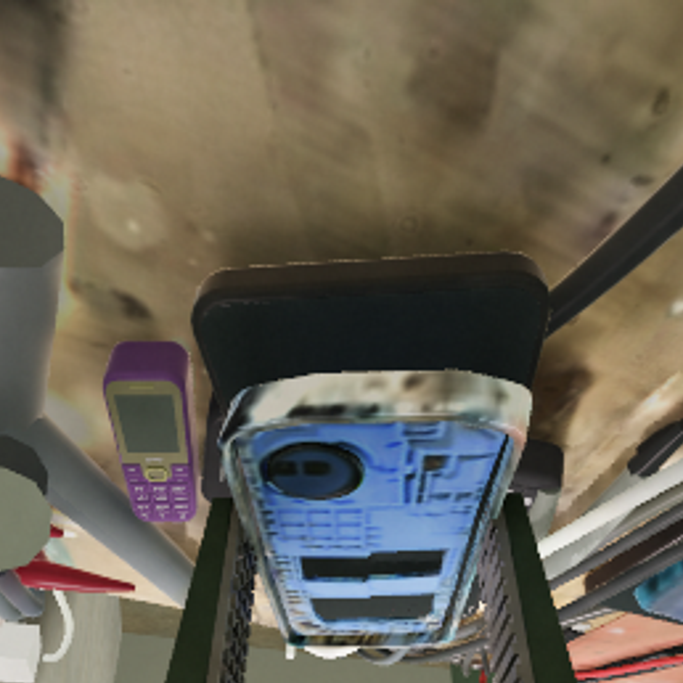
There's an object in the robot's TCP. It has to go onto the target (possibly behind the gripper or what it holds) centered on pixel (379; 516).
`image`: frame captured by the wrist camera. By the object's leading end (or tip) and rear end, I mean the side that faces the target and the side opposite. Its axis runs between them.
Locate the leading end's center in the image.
(375, 540)
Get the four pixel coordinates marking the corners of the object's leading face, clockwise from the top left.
(207, 373), (543, 367), (455, 622), (292, 623)
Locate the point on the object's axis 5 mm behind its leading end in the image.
(375, 557)
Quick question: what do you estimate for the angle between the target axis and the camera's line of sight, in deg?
56 degrees
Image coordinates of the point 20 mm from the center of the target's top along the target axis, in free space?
(381, 573)
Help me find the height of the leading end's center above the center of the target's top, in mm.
19.7 mm
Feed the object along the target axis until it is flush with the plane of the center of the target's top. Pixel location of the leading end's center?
(374, 481)
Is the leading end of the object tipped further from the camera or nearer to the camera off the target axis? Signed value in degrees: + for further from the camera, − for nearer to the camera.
-4
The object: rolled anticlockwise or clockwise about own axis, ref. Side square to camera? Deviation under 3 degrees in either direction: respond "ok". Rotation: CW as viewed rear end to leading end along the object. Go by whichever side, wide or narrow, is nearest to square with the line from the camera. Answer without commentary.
ok
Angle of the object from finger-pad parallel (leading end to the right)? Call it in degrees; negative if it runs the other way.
0
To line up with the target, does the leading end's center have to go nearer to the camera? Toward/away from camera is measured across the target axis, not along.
no
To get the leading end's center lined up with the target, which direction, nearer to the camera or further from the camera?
further
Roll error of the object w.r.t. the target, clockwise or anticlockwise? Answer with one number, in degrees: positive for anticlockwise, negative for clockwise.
-2
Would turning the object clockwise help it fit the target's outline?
No.
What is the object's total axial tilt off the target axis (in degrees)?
4 degrees
